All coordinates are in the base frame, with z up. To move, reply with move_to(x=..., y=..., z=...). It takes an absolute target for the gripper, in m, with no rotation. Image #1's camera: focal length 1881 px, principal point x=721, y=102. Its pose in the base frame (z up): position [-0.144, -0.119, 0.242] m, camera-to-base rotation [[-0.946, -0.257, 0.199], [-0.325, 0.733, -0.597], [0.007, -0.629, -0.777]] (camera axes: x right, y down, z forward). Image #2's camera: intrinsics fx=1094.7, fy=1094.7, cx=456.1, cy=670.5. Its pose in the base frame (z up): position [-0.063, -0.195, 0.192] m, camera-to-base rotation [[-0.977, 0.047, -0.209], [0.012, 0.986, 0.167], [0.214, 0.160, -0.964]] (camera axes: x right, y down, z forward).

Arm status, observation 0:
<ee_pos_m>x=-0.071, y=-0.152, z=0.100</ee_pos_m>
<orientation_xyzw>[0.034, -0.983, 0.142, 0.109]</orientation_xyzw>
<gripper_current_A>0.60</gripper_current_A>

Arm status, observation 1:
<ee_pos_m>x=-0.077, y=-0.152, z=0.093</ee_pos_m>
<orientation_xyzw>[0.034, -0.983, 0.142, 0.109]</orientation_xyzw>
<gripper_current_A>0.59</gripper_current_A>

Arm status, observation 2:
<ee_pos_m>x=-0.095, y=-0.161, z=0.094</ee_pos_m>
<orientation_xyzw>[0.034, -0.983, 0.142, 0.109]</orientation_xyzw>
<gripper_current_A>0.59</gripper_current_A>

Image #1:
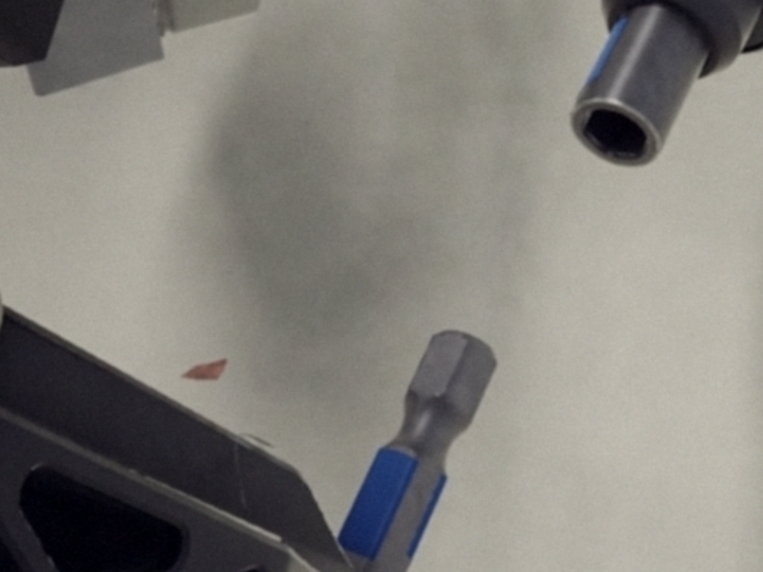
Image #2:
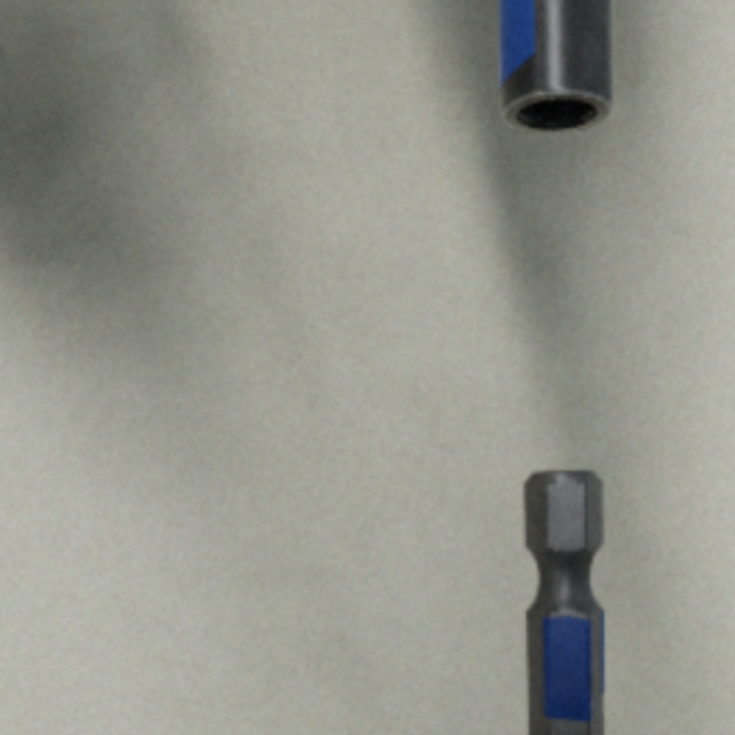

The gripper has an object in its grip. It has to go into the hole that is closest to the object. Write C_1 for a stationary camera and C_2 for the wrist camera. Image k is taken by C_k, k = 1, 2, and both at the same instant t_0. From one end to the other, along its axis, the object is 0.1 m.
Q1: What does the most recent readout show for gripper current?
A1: 0.59 A

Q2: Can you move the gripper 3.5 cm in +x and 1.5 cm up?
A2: move_to(x=-0.060, y=-0.161, z=0.109)

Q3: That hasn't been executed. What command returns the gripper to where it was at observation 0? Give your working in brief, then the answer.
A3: Now at x=-0.095, y=-0.161, z=0.094
Move by x=0.024, y=0.009, z=0.006
x: -0.095 + 0.024 = -0.071
y: -0.161 + 0.009 = -0.152
z: 0.094 + 0.006 = 0.100
So: move_to(x=-0.071, y=-0.152, z=0.100)

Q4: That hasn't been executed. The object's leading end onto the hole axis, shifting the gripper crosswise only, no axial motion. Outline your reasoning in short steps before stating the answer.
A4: Now at x=-0.095, y=-0.161, z=0.094
Move by x=-0.002, y=0.000, z=-0.006
x: -0.095 - 0.002 = -0.097
y: -0.161 + 0.000 = -0.161
z: 0.094 - 0.006 = 0.088
So: move_to(x=-0.097, y=-0.161, z=0.088)
